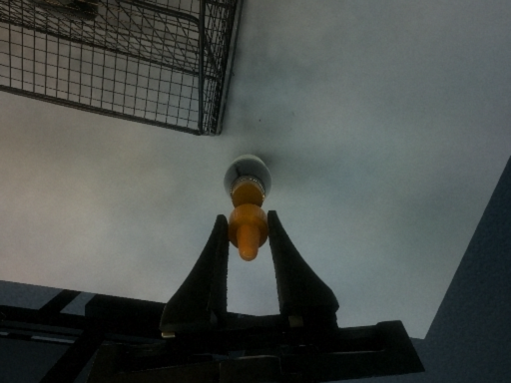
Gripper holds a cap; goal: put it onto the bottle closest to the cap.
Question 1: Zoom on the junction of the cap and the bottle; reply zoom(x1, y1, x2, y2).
zoom(190, 180, 300, 290)
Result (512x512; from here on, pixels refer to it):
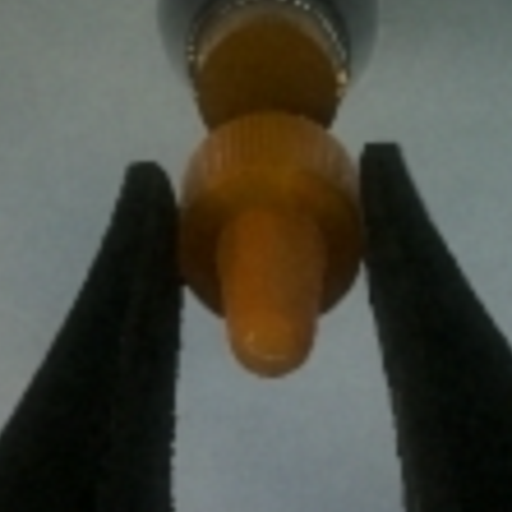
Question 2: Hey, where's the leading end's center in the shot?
(270, 193)
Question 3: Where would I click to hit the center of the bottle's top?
(267, 94)
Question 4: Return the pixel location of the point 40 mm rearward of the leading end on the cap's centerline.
(271, 329)
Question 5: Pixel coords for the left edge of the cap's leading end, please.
(180, 193)
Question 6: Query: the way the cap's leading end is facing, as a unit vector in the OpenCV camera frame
[-0.04, -0.32, 0.95]
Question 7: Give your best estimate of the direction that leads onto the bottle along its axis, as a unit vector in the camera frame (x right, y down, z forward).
[-0.03, -0.24, 0.97]
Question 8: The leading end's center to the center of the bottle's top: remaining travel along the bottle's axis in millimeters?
Can't tell exactly from this far: probably 2 to 20 mm. A closer look would settle it.
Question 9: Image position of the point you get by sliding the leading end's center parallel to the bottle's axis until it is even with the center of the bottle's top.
(270, 184)
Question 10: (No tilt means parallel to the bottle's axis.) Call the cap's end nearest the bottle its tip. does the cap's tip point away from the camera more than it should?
no
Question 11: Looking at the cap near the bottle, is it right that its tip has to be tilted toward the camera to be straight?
No
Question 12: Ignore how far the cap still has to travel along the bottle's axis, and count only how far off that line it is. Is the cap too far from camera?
Yes
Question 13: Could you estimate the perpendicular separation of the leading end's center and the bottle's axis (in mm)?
17.0 mm
